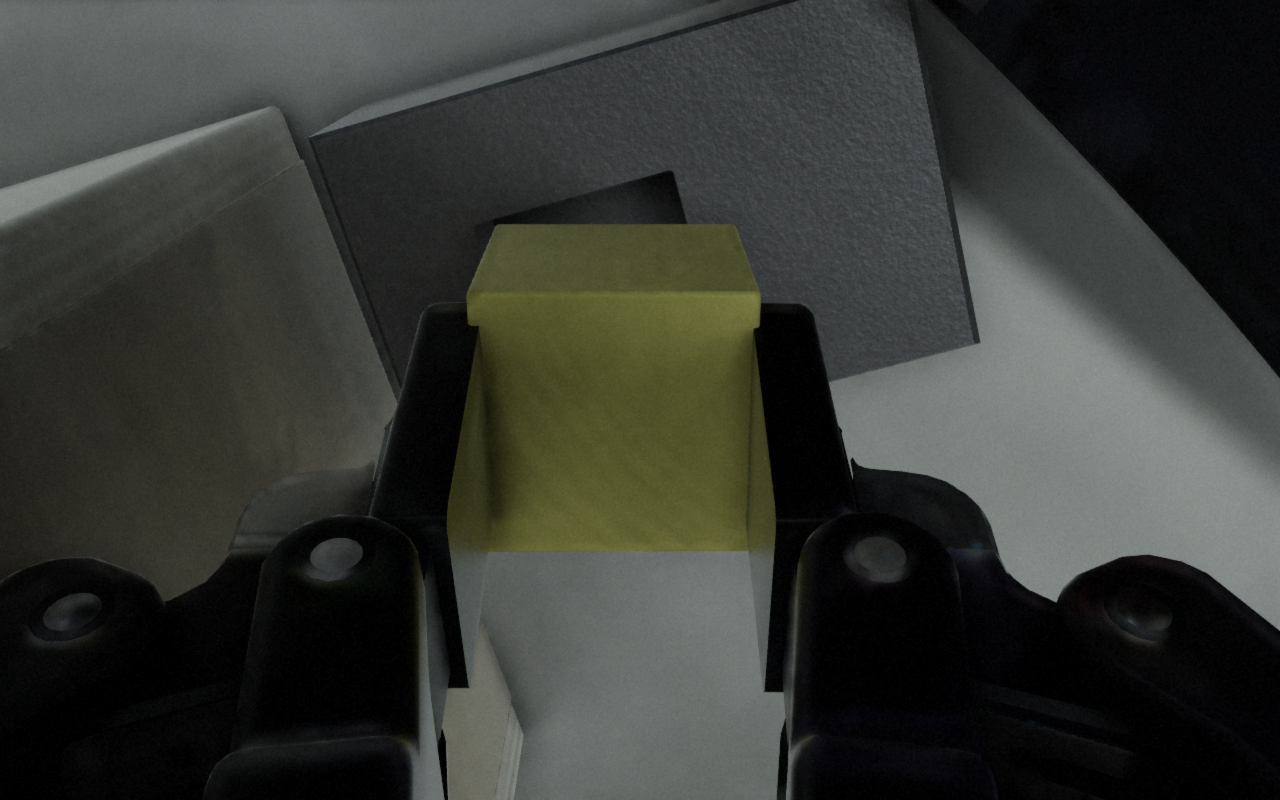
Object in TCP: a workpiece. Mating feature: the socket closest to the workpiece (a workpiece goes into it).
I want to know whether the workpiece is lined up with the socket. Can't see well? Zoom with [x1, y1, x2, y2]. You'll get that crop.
[210, 0, 800, 590]
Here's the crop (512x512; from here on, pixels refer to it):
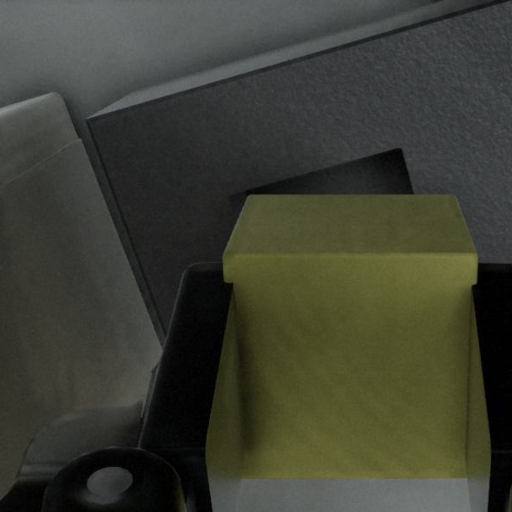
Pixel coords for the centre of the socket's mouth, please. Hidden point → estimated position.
[339, 255]
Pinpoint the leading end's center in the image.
[352, 292]
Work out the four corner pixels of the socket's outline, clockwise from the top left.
[227, 195], [401, 146], [446, 313], [281, 357]
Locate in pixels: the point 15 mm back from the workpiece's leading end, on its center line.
[351, 328]
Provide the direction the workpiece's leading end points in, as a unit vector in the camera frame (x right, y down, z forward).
[-0.01, -0.37, 0.93]
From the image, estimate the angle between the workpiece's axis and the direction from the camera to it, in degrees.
19 degrees
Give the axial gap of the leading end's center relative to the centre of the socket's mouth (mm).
33.4 mm
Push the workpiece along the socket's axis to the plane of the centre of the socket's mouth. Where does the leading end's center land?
[356, 236]
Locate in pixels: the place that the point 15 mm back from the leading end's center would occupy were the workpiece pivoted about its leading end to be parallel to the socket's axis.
[350, 326]
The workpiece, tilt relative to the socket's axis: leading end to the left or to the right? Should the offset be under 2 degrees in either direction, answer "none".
none
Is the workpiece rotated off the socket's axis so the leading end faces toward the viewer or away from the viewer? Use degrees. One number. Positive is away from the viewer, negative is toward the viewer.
-1
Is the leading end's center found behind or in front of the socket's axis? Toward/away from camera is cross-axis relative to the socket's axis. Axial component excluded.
in front
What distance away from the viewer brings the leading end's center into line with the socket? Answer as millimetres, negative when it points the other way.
3.9
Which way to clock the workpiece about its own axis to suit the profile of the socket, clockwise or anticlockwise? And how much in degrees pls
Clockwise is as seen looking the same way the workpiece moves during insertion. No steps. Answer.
anticlockwise, 16 degrees
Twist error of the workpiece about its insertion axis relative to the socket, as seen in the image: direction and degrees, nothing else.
clockwise 16°
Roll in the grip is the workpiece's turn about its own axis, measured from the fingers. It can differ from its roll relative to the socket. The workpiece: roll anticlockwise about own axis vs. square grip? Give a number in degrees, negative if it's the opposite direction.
0
